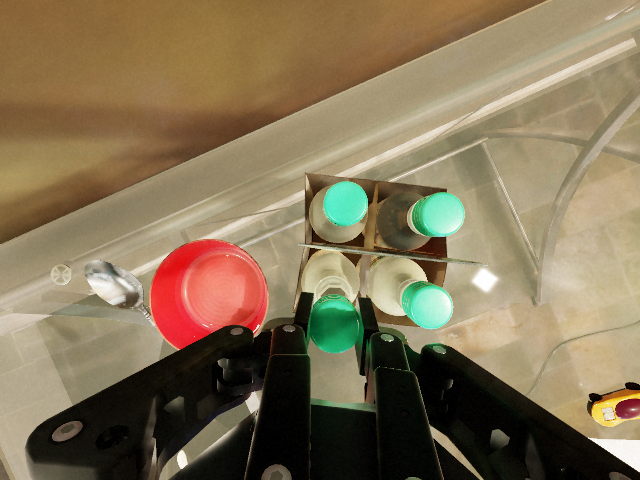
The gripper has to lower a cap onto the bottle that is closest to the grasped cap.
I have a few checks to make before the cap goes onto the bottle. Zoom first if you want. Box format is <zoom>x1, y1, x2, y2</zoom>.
<zoom>280, 270, 380, 370</zoom>
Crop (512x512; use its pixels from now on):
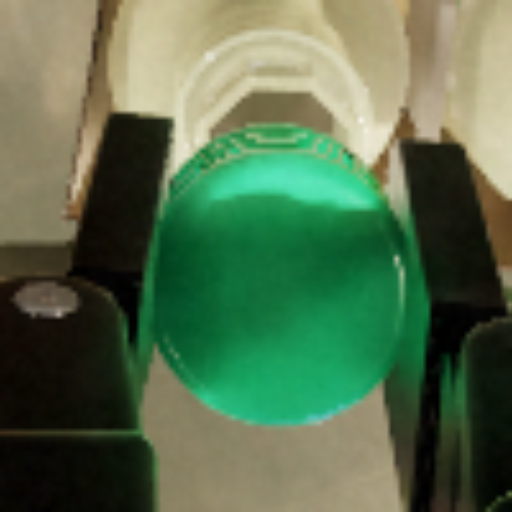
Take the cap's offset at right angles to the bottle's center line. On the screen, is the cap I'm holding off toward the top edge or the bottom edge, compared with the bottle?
bottom
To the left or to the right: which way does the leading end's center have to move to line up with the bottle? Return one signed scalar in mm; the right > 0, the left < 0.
1
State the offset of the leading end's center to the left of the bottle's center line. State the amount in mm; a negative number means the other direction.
1
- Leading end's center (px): (273, 245)
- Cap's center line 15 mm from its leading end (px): (279, 286)
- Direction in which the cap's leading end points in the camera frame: [0.01, 0.02, 1.00]
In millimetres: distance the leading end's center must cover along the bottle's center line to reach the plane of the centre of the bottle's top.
Can't tell exactly from nearly end-on: about 0 to 18 mm. A side view would settle it.
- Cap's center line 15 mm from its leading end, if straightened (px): (280, 291)
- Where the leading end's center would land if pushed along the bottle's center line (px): (268, 212)
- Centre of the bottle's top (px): (279, 160)
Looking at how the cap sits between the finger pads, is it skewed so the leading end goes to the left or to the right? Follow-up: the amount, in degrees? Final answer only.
0°
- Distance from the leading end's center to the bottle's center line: 6 mm
